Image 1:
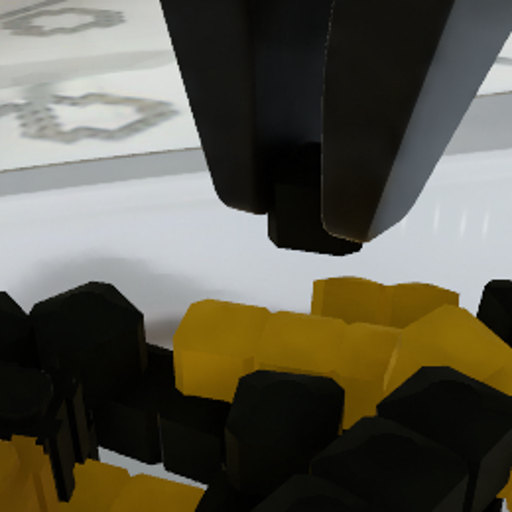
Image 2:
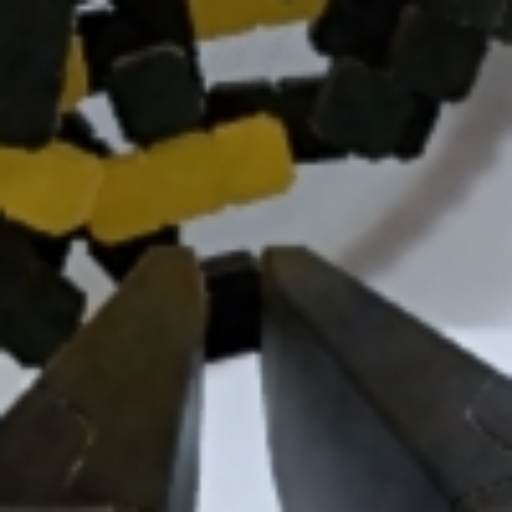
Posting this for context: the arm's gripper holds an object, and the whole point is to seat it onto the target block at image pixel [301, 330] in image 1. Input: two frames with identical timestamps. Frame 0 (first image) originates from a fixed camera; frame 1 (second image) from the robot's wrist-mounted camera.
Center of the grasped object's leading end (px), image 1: [322, 227]
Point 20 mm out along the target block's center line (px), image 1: [308, 111]
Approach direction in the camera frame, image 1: [-0.09, 0.79, 0.61]
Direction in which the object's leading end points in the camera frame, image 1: [-0.04, 0.79, 0.61]
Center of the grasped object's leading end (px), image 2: [224, 295]
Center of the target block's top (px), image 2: [188, 185]
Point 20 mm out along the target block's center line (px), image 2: [191, 240]
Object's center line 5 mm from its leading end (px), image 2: [228, 311]
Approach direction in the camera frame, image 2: [0.06, -0.16, 0.99]
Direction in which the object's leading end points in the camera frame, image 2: [0.01, -0.14, 0.99]
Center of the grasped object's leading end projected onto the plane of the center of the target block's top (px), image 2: [222, 284]
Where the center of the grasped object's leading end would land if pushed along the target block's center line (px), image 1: [321, 260]
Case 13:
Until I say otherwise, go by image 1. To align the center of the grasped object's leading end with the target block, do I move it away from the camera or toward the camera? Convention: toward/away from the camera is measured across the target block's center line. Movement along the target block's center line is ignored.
Toward
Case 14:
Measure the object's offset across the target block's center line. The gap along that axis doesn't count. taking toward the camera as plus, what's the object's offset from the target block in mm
-11 mm
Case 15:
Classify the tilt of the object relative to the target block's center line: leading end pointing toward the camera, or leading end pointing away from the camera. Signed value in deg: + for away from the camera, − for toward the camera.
0
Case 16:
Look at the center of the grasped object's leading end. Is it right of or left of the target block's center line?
Right
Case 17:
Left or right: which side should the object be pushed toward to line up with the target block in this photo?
left
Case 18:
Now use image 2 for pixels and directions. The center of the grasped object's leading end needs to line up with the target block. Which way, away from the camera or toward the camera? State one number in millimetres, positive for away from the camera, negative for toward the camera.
-11
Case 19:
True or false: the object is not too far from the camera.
False
